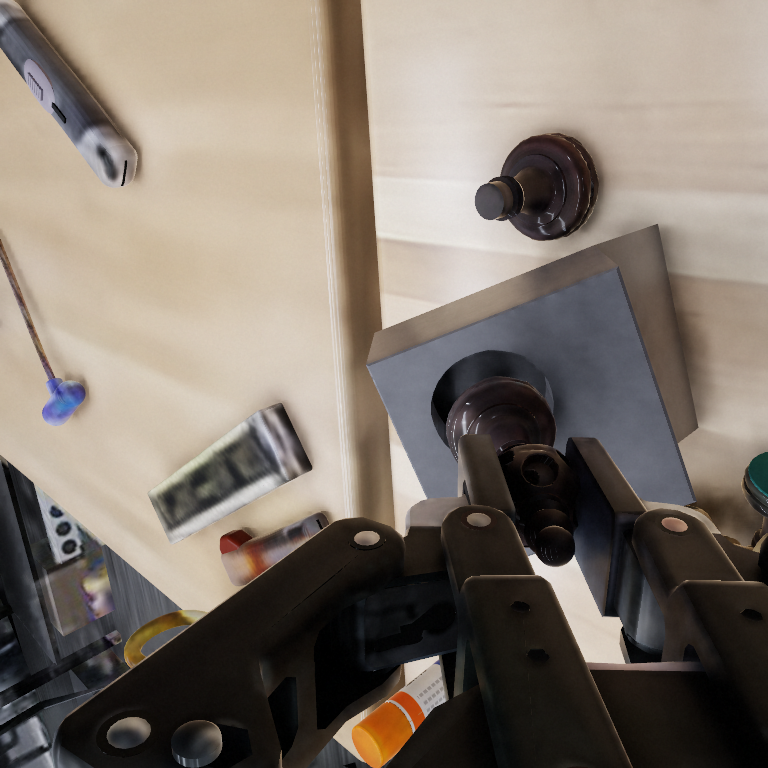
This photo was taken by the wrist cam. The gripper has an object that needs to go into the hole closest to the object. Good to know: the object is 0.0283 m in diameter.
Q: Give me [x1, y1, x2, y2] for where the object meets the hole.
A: [260, 300, 680, 720]
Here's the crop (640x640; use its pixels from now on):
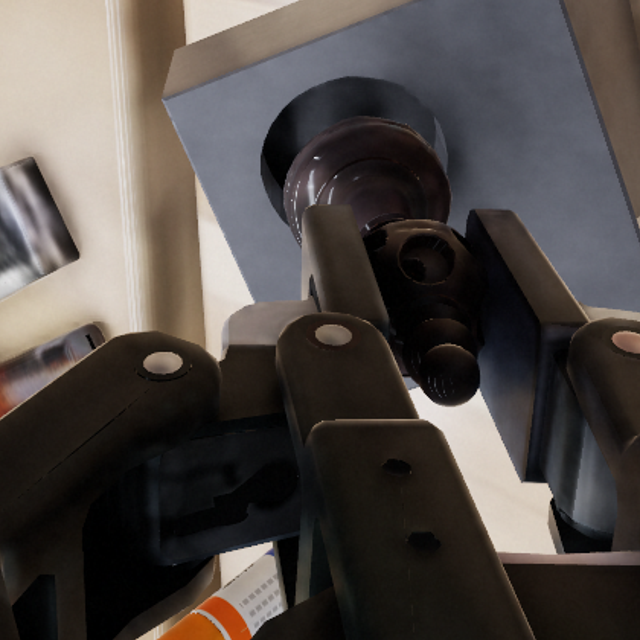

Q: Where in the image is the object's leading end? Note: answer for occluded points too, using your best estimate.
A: (363, 191)

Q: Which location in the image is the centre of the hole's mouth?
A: (353, 165)

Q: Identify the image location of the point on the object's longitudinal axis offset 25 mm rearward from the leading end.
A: (391, 245)

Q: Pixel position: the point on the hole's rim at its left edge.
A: (261, 182)

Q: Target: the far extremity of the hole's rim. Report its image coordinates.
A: (370, 248)

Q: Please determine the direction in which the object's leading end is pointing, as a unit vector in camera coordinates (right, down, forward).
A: [-0.03, -0.28, 0.96]

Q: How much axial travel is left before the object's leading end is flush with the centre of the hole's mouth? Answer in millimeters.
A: 4.6 mm

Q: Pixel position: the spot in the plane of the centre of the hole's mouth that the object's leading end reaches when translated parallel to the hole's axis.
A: (361, 181)

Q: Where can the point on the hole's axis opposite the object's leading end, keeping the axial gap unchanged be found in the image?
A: (355, 174)

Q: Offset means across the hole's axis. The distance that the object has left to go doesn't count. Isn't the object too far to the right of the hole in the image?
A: Yes

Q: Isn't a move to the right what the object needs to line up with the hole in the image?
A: No

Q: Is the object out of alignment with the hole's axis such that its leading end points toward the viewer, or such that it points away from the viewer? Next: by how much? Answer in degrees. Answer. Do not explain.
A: 2° away

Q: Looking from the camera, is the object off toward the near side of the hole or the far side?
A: Far side

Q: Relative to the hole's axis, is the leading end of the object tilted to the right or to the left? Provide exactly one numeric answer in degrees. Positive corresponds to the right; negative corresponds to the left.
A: -6

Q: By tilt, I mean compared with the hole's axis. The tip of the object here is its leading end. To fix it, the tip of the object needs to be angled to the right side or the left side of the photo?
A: It needs to be angled to the right side.
